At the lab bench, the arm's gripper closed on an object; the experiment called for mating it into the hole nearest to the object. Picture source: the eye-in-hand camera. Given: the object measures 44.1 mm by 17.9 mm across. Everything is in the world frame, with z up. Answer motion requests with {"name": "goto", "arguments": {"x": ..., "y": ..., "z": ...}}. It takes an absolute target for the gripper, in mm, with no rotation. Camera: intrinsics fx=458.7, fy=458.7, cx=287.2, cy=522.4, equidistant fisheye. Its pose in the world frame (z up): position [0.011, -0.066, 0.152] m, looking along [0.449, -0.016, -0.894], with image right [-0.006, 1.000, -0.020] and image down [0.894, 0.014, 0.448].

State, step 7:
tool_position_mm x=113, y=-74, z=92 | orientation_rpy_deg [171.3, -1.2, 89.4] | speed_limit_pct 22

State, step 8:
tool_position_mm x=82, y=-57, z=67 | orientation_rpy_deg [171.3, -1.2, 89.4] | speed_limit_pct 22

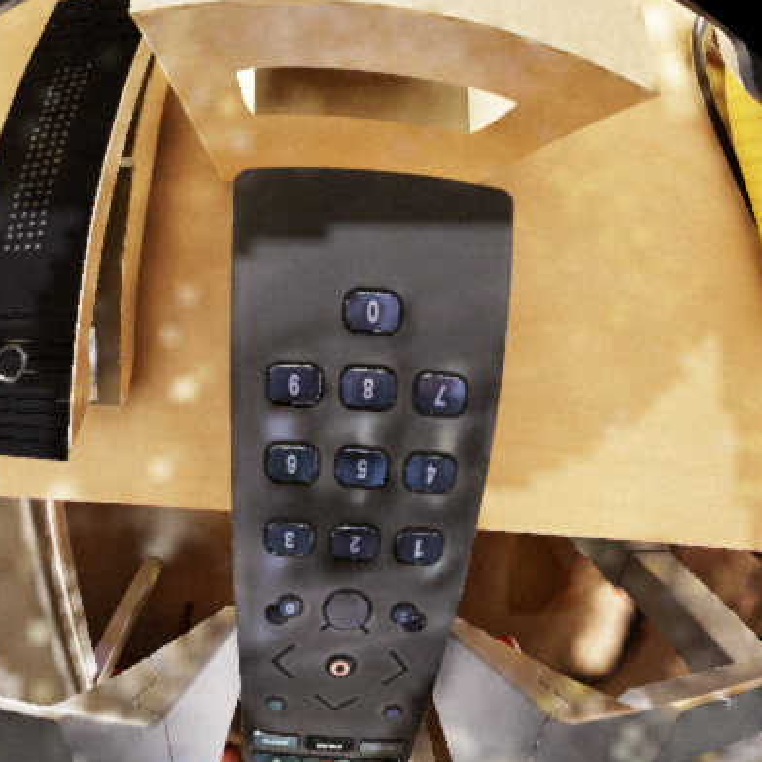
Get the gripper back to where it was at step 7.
{"name": "goto", "arguments": {"x": 113, "y": -74, "z": 92}}
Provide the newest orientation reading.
[171.3, -1.2, 89.4]
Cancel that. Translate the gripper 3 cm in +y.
{"name": "goto", "arguments": {"x": 82, "y": -27, "z": 67}}
